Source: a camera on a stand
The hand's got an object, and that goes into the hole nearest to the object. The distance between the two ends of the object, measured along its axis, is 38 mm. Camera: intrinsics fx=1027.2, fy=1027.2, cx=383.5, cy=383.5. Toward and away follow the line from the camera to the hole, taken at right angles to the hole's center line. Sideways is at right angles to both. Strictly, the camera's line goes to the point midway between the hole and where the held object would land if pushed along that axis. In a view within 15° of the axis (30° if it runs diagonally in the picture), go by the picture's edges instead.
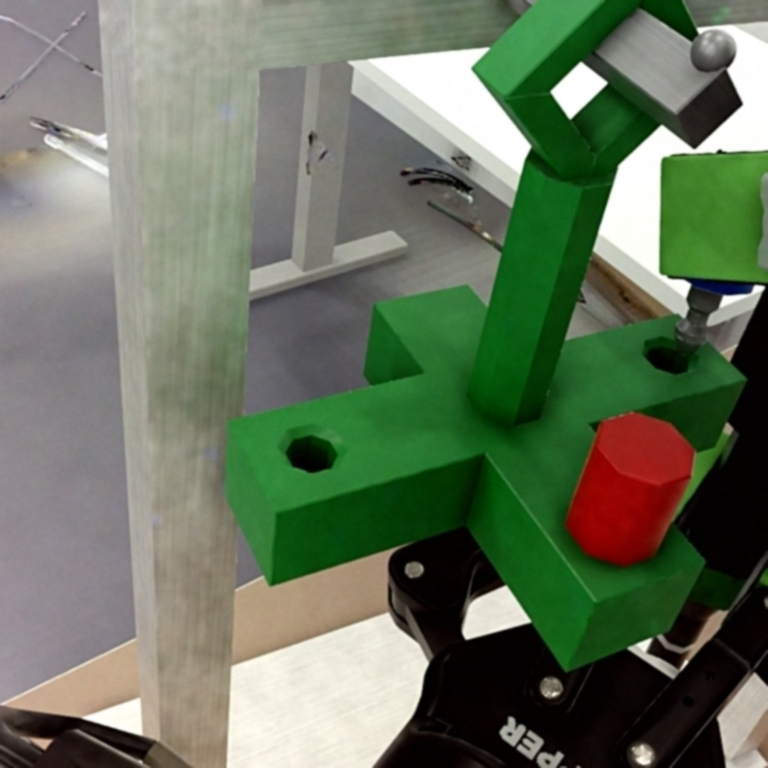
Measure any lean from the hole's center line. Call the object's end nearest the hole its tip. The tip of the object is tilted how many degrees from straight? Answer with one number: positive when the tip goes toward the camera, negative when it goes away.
+13°
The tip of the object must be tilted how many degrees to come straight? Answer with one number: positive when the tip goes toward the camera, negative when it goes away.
-13°
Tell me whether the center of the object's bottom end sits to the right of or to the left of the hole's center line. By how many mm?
Right, 2 mm
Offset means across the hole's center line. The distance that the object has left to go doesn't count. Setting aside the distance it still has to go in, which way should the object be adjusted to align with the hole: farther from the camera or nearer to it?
Farther
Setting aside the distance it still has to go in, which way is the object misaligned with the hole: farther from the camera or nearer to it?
Nearer
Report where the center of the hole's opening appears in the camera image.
(670, 355)
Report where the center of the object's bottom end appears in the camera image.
(684, 352)
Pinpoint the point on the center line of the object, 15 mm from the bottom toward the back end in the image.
(707, 288)
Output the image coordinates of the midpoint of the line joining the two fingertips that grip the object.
(703, 213)
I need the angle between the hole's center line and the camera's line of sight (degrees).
54°
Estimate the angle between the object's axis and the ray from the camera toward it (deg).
68°
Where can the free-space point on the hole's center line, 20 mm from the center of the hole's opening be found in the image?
(700, 280)
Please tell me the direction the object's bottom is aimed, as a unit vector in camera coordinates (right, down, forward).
[-0.19, 0.86, 0.47]
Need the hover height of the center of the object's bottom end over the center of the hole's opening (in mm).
3 mm
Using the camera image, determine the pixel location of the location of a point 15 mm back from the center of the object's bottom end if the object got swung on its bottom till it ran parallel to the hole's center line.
(707, 296)
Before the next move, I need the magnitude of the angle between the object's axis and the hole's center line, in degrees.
13°
